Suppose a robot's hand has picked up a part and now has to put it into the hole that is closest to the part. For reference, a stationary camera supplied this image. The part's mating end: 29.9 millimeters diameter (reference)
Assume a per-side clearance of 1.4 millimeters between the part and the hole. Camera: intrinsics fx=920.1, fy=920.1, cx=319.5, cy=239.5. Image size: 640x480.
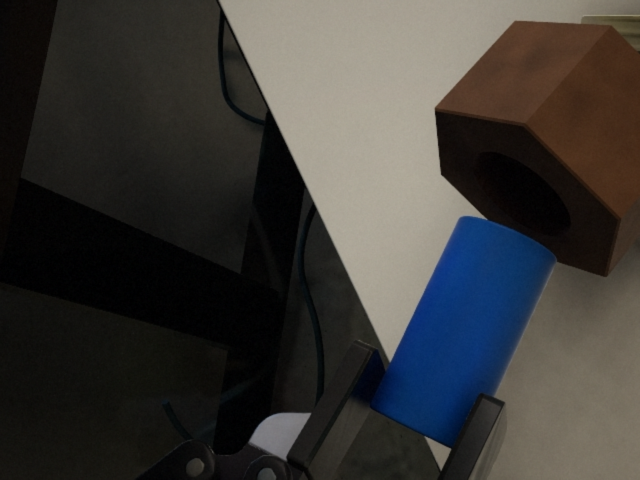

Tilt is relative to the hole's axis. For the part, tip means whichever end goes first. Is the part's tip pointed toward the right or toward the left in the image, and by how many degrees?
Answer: Toward the left, 15°
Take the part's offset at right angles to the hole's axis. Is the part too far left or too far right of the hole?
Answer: right
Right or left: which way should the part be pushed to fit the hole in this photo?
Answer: It should be pushed to the left.
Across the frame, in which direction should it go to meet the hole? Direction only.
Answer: left
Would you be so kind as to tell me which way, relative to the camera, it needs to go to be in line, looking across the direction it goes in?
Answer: Toward the camera
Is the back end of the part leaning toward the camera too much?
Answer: No
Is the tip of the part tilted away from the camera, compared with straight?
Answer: No
